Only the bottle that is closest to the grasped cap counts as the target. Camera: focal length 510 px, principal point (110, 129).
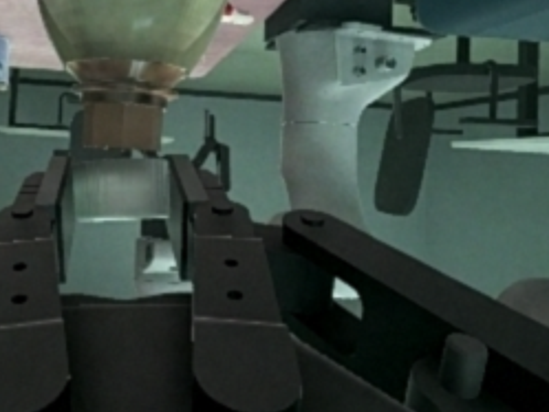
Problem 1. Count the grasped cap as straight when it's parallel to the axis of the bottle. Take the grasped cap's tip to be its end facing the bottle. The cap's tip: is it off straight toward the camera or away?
Away, by 7°.
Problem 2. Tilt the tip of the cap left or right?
Right
